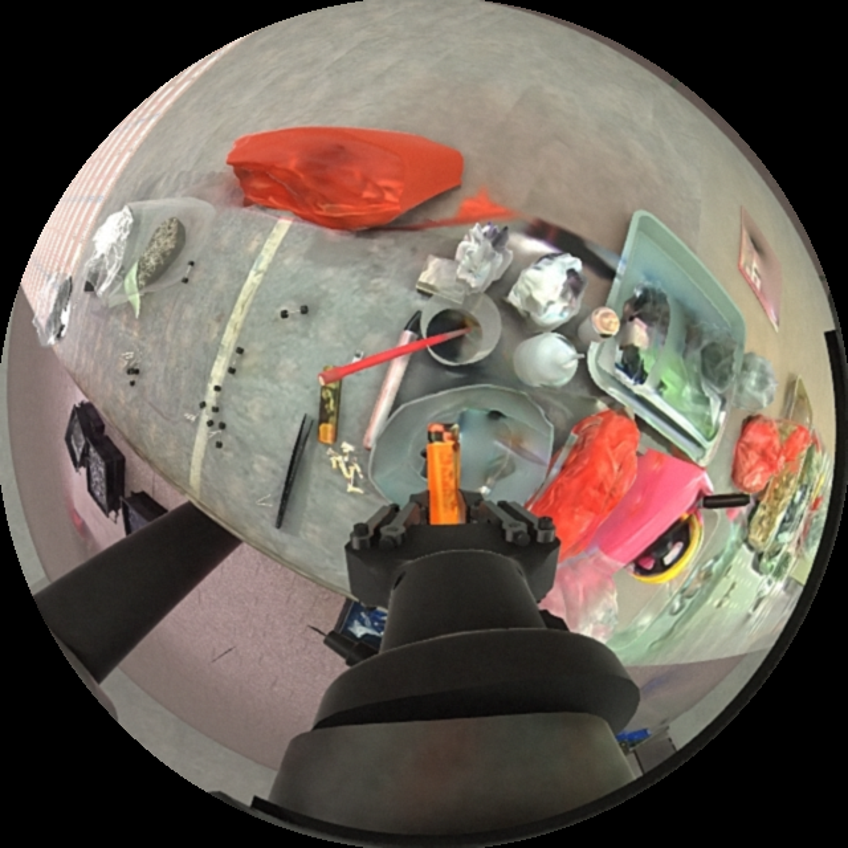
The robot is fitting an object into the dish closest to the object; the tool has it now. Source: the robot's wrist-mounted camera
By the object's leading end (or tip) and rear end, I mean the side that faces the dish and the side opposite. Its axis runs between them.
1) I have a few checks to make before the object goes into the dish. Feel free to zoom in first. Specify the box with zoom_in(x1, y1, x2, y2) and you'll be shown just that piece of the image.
zoom_in(240, 260, 630, 650)
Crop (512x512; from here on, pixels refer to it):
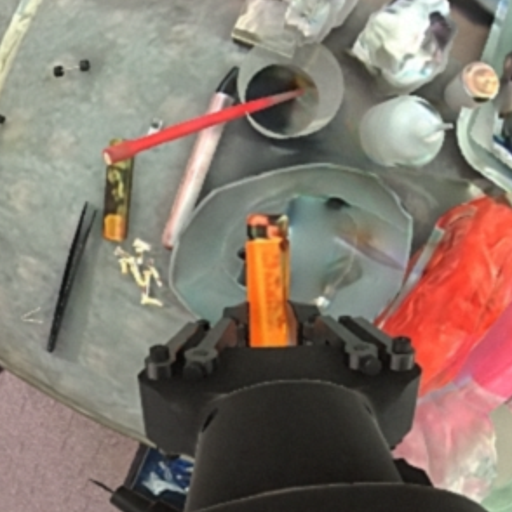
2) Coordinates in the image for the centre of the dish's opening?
(294, 260)
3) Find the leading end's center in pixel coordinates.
(267, 281)
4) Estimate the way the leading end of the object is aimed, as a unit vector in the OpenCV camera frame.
[0.03, -0.15, 0.99]
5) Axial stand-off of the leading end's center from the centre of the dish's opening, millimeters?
Unclear from this far: about 15 to 42 mm. A closer look would help.
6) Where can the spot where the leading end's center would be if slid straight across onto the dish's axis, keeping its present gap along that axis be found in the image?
(299, 273)
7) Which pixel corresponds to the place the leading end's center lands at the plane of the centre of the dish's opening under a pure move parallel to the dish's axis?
(265, 268)
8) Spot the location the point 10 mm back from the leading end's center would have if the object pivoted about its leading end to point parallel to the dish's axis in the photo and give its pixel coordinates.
(268, 287)
